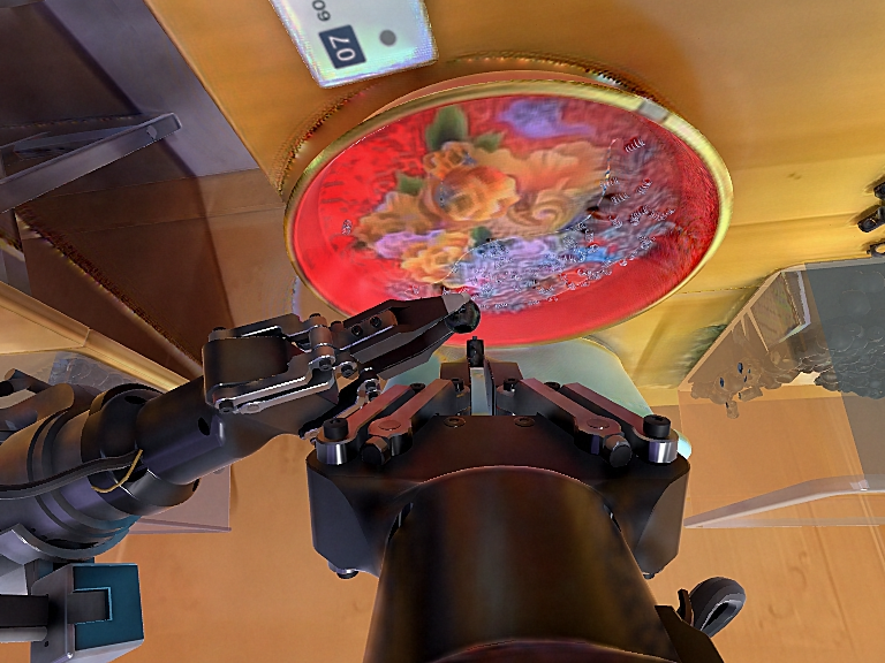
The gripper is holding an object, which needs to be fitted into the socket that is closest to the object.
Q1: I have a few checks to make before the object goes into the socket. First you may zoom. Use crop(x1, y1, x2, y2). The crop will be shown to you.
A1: crop(430, 290, 550, 410)
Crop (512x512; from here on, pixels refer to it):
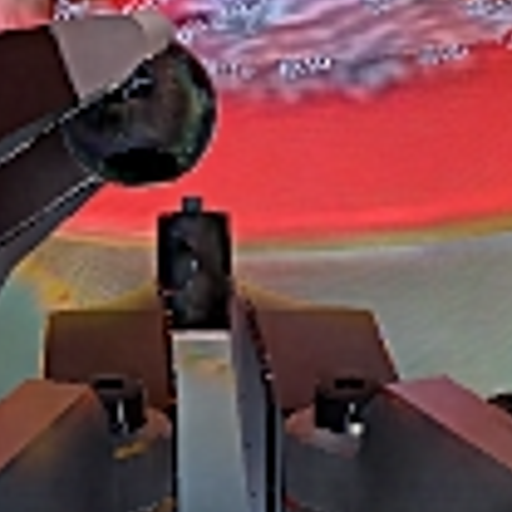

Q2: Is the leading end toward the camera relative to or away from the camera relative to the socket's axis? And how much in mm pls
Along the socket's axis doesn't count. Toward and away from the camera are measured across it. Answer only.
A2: Toward, 2.3 mm

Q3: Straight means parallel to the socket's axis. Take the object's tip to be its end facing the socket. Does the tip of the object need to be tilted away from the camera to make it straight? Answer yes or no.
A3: yes

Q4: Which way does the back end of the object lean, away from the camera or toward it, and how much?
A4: Away from the camera, 16 degrees.

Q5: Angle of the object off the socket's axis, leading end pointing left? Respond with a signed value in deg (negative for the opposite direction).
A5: -1

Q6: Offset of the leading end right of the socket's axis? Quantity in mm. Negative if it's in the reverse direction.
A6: 5.7
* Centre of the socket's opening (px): [140, 165]
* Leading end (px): [192, 197]
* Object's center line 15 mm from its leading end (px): [195, 332]
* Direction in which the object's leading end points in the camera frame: [-0.01, -0.99, 0.16]
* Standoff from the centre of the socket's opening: 5.2 mm
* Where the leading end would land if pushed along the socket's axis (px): [191, 155]
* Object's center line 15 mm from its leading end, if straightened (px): [197, 323]
